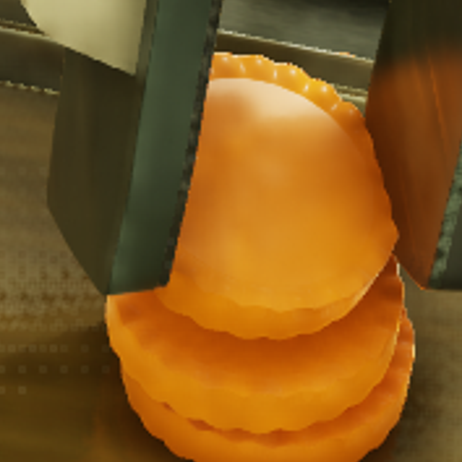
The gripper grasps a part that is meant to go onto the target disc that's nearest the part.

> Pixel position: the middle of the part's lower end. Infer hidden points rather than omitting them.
[240, 211]

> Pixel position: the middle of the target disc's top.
[258, 280]

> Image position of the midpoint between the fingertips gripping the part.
[263, 250]

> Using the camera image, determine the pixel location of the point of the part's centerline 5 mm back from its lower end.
[255, 186]

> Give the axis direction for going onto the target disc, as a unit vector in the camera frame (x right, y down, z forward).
[-0.18, 0.66, 0.73]

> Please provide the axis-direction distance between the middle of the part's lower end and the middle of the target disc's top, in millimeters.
7 mm

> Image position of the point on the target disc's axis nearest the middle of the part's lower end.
[265, 234]

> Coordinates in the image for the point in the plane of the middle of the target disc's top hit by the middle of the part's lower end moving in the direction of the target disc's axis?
[234, 257]

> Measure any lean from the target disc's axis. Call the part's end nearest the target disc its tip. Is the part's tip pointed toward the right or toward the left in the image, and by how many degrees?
Toward the left, 14°

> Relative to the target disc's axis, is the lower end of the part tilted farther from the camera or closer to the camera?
Farther

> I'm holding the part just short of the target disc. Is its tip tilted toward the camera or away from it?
Away from the camera.

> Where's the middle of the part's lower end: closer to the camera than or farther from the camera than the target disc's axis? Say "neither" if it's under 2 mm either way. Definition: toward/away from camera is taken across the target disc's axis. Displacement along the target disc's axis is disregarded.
Farther

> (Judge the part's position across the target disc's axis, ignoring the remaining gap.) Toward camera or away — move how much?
3 mm toward the camera.
